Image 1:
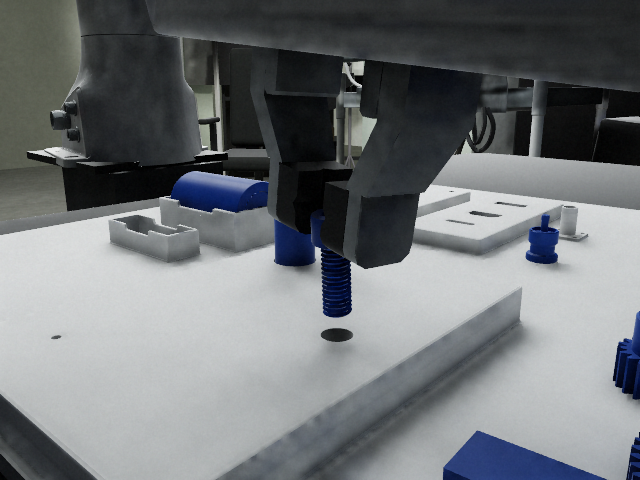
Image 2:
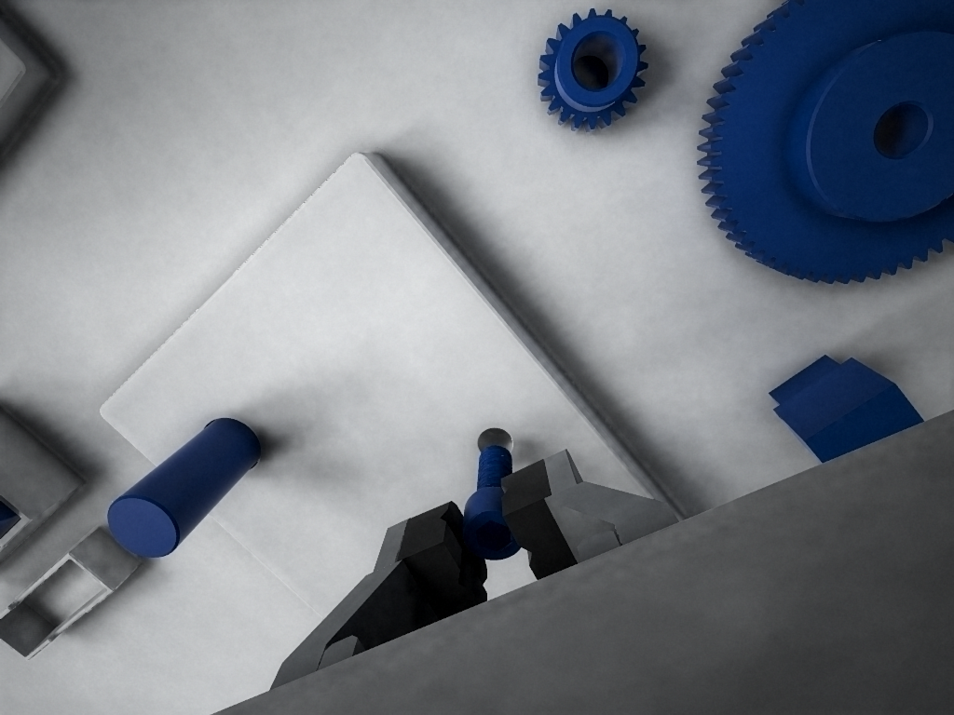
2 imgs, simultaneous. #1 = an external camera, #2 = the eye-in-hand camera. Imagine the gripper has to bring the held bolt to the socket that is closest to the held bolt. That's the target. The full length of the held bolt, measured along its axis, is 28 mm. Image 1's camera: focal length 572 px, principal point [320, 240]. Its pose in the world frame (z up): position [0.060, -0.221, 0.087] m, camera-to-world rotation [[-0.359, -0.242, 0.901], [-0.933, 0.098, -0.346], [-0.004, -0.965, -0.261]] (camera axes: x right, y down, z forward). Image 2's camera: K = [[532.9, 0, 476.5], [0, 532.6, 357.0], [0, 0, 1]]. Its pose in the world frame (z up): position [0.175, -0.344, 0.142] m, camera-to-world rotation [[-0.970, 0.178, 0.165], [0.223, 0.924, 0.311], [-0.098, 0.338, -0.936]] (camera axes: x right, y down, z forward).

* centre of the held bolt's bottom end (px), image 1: [337, 311]
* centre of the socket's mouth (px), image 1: [337, 334]
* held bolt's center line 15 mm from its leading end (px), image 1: [335, 261]
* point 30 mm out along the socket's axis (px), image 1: [337, 230]
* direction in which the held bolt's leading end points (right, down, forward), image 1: [0.04, 0.95, 0.31]
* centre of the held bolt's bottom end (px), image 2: [495, 458]
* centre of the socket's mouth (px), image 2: [495, 443]
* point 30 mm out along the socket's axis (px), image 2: [485, 514]
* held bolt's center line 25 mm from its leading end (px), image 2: [493, 525]
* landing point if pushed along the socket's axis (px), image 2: [497, 444]
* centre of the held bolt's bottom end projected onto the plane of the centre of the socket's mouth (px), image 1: [337, 335]
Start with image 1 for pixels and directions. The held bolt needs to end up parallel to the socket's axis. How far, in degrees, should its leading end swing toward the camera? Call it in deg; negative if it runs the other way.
3
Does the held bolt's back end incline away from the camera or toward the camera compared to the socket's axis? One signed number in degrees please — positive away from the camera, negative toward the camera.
-3
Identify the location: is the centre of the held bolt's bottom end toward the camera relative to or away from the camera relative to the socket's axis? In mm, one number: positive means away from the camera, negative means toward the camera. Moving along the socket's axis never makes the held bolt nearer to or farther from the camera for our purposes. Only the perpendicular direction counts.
-1
